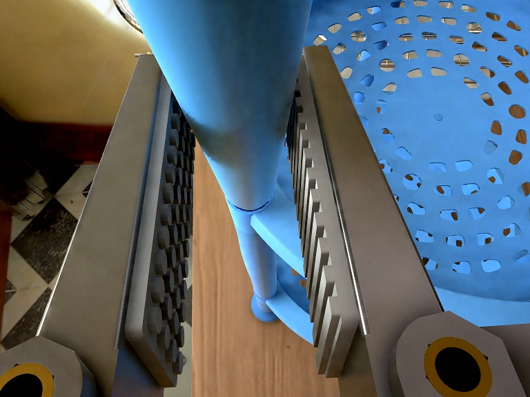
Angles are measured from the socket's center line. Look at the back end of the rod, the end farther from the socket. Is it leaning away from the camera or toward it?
Toward it
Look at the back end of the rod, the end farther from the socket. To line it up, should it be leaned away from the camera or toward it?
Away
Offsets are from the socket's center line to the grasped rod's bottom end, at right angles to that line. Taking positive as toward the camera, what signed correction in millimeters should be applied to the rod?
-2.3 mm
